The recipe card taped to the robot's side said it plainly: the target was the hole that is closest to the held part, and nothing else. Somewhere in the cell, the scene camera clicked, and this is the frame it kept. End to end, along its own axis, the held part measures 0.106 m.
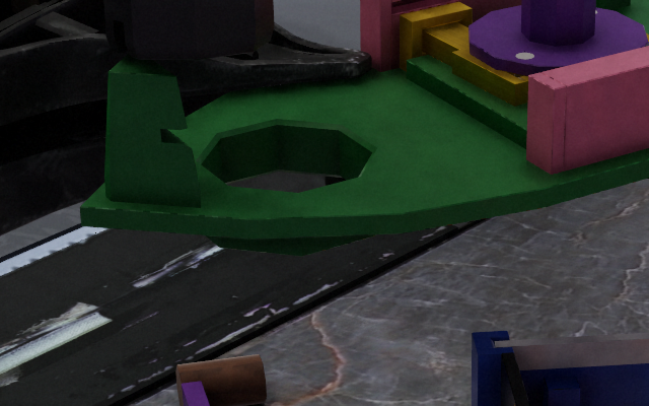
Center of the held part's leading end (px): [191, 46]
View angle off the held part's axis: 80 degrees
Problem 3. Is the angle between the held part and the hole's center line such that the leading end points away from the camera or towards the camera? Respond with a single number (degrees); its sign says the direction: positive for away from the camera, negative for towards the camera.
-11
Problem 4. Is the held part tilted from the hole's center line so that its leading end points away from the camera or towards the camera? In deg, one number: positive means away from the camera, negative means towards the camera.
-11
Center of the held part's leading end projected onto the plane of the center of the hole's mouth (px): [199, 179]
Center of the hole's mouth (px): [288, 155]
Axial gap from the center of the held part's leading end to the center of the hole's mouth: 0.0387 m
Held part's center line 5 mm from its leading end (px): [190, 27]
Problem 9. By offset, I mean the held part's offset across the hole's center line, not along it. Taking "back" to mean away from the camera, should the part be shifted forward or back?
back
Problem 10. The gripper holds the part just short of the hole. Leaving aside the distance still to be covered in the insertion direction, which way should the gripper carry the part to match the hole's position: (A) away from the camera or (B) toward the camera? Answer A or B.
A
